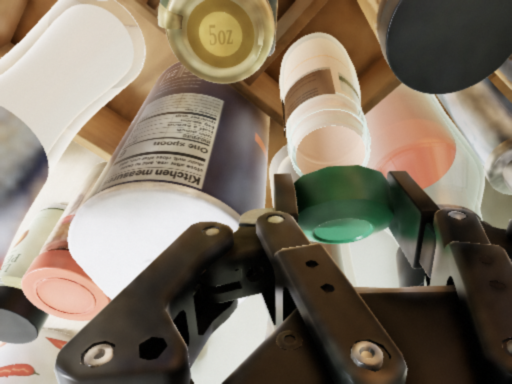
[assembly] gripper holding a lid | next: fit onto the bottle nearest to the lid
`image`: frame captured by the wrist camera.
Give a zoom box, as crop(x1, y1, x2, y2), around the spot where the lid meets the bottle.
crop(200, 70, 420, 290)
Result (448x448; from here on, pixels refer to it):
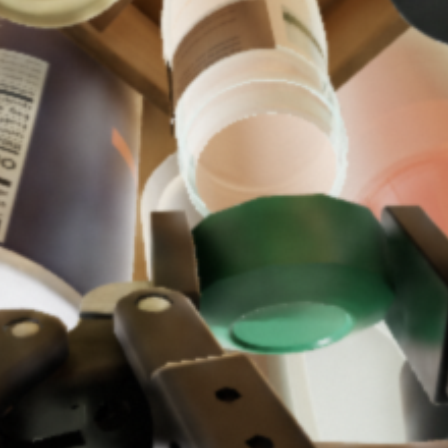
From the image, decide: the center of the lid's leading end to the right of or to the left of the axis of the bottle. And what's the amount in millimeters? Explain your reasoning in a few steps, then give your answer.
Leading end at [278, 248], bottle at [265, 177]
Gap along the axis ≈ 21.2 mm
Pushed straight on, it lands at [268, 187]
Its miss has a component of 1.2 px to the right
Scale that way ≈ 4.67 px/mm
Offset = 1.2 / 4.67 = 0.3 mm
Final answer: 0.3 mm right
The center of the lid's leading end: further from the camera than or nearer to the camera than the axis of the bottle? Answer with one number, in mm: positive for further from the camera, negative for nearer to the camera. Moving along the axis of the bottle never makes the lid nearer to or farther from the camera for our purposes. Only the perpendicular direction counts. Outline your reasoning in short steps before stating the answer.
Leading end at [278, 248], bottle at [265, 177]
Gap along the axis ≈ 21.2 mm
Pushed straight on, it lands at [268, 187]
Its miss has a component of 11.3 px further from the camera
Scale that way ≈ 3.75 px/mm
Offset = 11.3 / 3.75 = 3.0 mm
Final answer: +3.0
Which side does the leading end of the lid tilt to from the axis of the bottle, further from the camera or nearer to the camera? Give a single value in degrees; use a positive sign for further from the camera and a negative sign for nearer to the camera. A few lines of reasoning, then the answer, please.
Leading end at [278, 248]
10 mm back along its center line: [284, 293]
If it were straight, that would be at [284, 282]
The difference has a component of 14.2 px further from the camera
At about 3.86 px/mm, that's 14.2 / 3.86 = 3.7 mm
Its tail end leans asin(3.7 / 10) = 22° that way, so its leading end points nearer to the camera
Final answer: -22
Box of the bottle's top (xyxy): [186, 107, 347, 239]
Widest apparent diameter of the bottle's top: 164 px
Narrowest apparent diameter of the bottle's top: 131 px
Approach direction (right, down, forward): [0.05, -0.63, 0.77]
